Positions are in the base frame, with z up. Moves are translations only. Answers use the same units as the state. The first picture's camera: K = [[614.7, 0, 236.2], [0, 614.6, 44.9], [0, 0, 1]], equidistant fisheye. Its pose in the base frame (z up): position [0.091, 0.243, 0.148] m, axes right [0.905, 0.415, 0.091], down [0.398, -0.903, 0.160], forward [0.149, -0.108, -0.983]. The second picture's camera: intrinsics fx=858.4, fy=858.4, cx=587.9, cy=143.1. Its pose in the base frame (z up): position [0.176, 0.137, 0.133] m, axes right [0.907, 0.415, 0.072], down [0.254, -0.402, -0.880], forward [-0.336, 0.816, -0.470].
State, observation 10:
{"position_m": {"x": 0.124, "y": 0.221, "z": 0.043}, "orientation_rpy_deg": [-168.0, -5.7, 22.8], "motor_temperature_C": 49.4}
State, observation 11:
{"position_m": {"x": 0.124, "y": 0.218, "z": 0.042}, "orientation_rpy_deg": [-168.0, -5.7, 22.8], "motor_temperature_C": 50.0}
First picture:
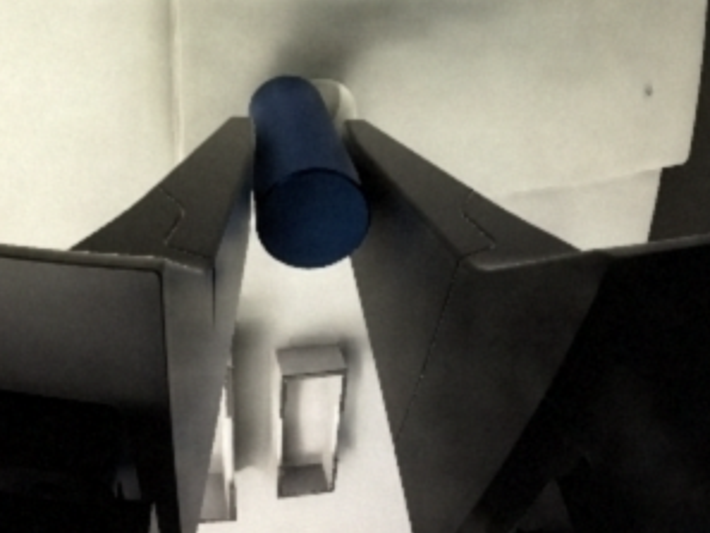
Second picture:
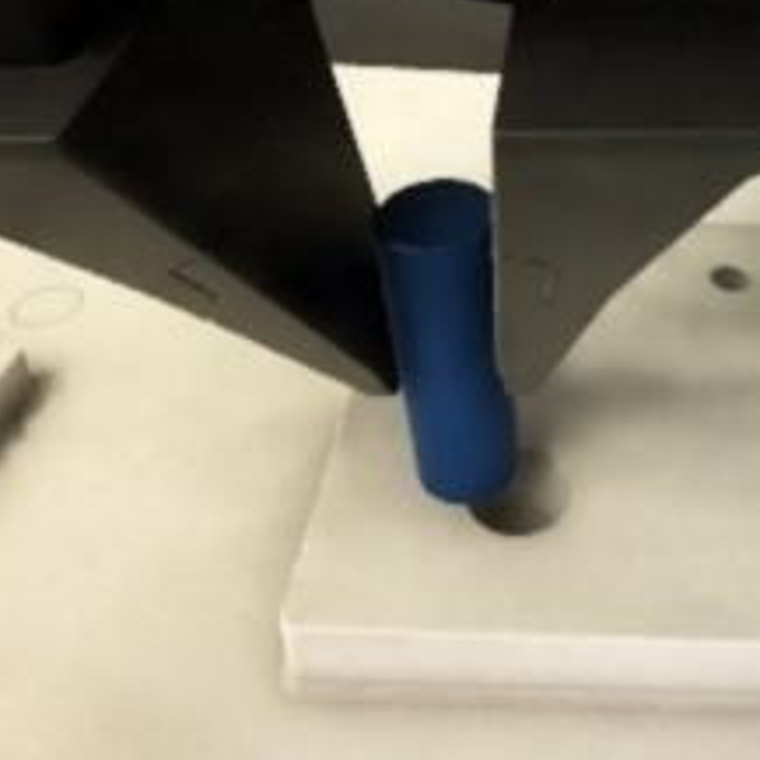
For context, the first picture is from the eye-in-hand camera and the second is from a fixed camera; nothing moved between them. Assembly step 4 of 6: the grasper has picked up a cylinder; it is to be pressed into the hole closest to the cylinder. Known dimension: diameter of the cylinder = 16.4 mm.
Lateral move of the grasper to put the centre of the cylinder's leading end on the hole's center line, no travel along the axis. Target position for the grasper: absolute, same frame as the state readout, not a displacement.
{"x": 0.132, "y": 0.219, "z": 0.042}
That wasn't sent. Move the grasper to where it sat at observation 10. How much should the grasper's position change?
{"x": 0.000, "y": 0.003, "z": 0.001}
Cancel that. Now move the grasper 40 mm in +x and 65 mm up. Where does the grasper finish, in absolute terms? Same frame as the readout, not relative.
{"x": 0.164, "y": 0.218, "z": 0.107}
